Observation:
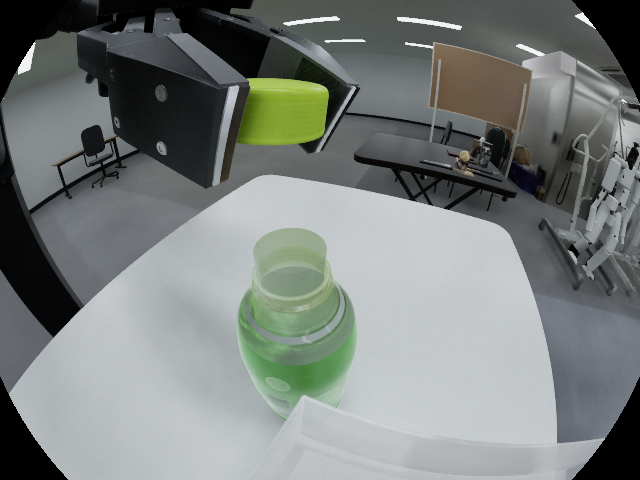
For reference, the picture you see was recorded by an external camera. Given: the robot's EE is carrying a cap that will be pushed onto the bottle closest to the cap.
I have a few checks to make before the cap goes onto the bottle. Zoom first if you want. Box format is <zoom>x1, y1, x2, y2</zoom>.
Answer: <zoom>100, 40, 400, 340</zoom>
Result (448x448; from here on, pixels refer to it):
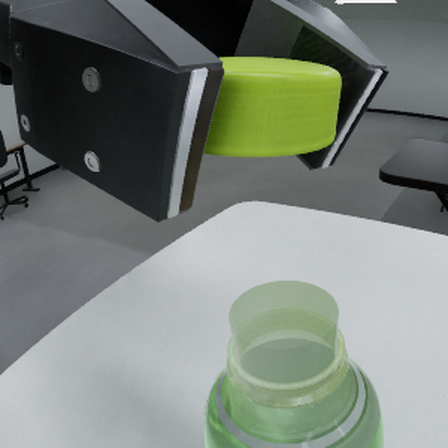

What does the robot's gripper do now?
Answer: Swing the cap's top 5° left and 7° away from the camera, pivoting on its leading end. Shift the cap 4 mm right and 1 mm toward the camera. Then slide it straight on.
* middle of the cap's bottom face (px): [251, 129]
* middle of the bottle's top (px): [283, 310]
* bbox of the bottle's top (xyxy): [228, 280, 338, 349]
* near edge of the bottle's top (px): [288, 349]
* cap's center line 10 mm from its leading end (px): [255, 75]
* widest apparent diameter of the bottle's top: 111 px
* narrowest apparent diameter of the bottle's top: 68 px
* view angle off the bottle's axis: 52°
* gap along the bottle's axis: 41 mm
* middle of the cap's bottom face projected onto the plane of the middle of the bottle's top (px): [265, 310]
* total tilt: 9°
